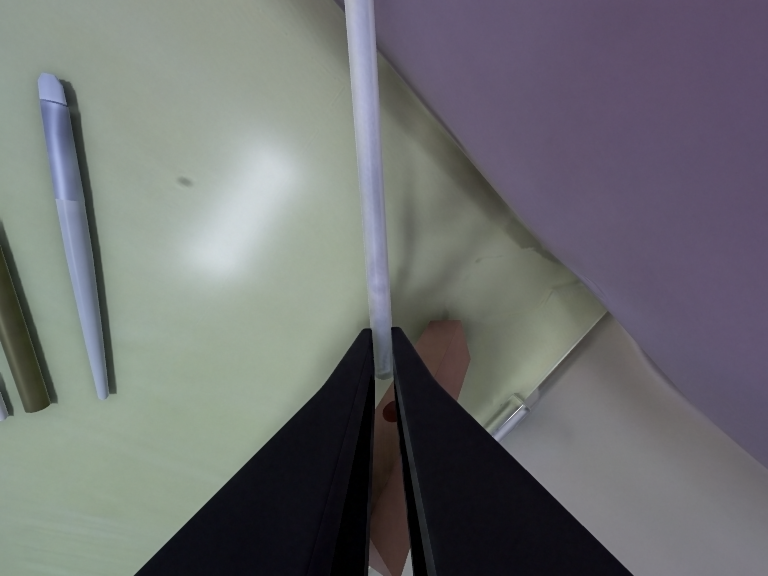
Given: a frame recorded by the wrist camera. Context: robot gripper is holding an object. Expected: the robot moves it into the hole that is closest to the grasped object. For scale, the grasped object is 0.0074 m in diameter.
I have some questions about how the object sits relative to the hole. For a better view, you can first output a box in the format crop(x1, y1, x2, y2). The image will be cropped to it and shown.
crop(300, 260, 510, 470)
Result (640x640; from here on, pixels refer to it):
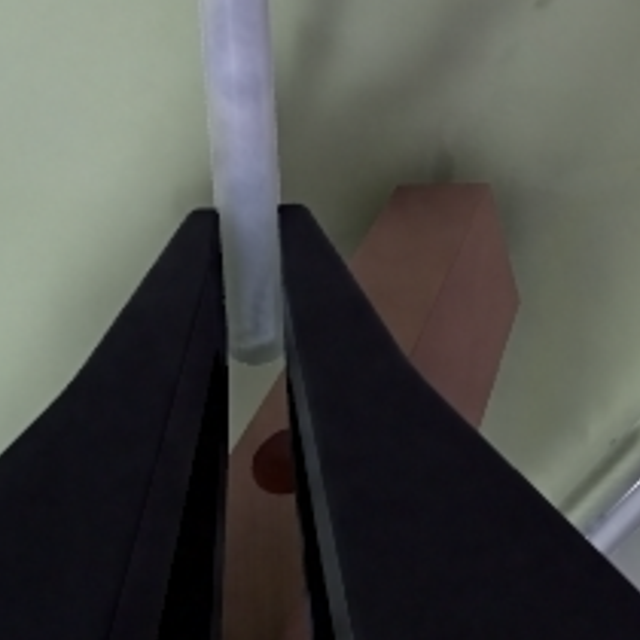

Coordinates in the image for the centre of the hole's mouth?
(290, 458)

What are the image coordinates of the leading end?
(257, 353)

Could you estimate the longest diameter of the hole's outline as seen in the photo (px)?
83 px

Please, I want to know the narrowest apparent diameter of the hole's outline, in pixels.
62 px

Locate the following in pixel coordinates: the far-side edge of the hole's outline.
(279, 430)

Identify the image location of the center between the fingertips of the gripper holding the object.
(251, 245)

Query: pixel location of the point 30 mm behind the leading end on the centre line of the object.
(241, 114)

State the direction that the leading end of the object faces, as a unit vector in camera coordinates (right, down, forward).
[0.06, 0.97, 0.25]

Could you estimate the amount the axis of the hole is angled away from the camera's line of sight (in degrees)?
46°

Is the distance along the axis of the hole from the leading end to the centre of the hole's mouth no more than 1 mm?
No

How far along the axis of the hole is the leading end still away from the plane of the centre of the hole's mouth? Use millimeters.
20.1 mm

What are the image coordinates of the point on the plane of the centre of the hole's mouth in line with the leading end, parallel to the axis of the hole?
(307, 476)

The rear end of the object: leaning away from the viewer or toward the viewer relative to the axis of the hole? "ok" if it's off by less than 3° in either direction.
ok

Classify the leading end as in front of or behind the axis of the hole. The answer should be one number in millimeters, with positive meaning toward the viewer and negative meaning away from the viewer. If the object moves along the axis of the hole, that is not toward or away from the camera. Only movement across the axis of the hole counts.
4.0

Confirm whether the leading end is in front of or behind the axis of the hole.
In front

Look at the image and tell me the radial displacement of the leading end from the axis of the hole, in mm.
4.1 mm
